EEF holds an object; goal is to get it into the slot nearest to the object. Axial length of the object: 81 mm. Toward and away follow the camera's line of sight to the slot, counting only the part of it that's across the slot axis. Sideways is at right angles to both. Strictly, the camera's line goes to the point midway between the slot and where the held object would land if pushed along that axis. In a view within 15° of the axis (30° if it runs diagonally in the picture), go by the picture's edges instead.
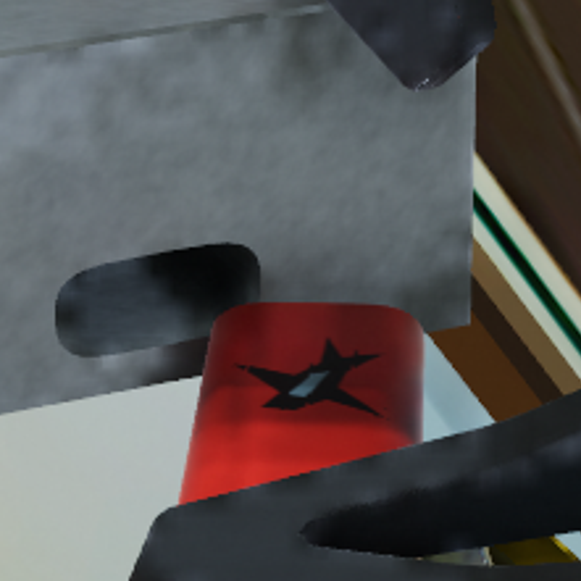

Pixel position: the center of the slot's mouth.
(159, 299)
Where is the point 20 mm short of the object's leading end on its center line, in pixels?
(309, 420)
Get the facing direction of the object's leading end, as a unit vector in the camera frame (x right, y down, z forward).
[0.09, -0.38, 0.92]
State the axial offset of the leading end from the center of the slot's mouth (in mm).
5.1
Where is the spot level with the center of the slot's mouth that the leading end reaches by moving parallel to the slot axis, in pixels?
(298, 321)
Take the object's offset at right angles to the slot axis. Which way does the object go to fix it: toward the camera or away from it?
Toward the camera, 15.2 mm.
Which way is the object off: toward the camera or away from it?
Away from the camera, 15.2 mm.
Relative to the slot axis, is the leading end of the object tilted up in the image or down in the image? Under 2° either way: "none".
Up
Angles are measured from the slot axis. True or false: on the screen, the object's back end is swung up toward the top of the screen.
False
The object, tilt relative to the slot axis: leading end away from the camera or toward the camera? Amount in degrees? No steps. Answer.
19° away
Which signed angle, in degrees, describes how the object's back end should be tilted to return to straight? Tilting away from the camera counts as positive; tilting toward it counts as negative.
+19°
